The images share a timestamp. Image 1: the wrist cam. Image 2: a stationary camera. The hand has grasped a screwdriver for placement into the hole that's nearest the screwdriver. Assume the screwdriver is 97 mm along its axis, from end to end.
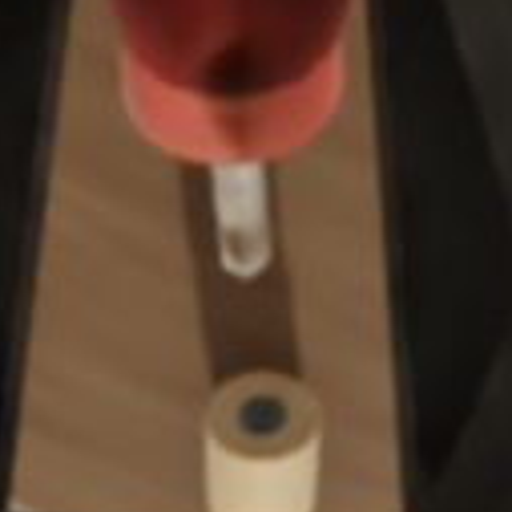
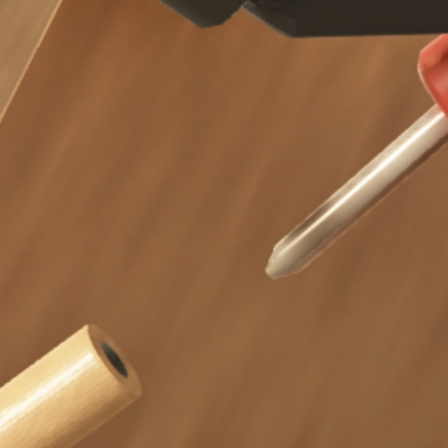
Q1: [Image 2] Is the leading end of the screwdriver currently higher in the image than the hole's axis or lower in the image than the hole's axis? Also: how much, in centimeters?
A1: 0.3 cm lower

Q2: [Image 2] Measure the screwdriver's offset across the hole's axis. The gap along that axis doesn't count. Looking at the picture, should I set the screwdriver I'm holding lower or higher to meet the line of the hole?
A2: higher

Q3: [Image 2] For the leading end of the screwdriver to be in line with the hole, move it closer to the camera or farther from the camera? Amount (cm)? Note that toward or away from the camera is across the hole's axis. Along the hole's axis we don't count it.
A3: 0.5 cm closer

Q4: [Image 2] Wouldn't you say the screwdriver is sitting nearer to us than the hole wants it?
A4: No

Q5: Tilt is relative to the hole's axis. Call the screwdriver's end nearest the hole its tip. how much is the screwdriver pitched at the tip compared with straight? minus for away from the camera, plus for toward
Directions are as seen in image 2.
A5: -2°

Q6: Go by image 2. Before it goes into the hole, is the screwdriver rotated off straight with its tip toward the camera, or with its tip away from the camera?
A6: It's rotated with its tip away from the camera.

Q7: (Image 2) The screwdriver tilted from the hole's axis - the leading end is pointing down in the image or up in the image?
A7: down

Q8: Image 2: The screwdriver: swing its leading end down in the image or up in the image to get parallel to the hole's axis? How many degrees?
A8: 3° up

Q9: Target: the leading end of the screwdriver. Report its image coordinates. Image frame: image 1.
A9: (247, 271)

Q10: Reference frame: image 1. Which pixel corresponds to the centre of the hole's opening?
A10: (262, 415)

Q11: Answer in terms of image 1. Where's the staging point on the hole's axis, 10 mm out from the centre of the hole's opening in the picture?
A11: (263, 375)

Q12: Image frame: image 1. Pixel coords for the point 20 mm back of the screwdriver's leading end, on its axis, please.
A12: (244, 172)

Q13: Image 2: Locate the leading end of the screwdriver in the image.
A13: (268, 274)

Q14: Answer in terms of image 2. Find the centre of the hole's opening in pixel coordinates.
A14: (114, 359)

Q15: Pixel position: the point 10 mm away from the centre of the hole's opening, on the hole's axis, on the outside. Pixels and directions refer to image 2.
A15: (170, 318)

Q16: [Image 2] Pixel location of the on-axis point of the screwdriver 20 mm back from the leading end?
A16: (377, 184)

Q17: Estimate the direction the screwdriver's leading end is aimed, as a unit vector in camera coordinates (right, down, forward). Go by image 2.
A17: [-0.72, 0.62, 0.33]

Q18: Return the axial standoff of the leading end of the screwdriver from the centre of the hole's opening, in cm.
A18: 2.4

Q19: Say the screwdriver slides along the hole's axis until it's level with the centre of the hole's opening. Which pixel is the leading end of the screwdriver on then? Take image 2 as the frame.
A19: (134, 372)

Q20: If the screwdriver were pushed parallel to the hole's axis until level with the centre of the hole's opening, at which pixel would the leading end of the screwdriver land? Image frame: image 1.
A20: (247, 376)

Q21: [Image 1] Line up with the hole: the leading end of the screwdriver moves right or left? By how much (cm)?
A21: 0.2 cm right

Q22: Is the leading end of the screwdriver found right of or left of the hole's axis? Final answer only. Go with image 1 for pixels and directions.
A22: left
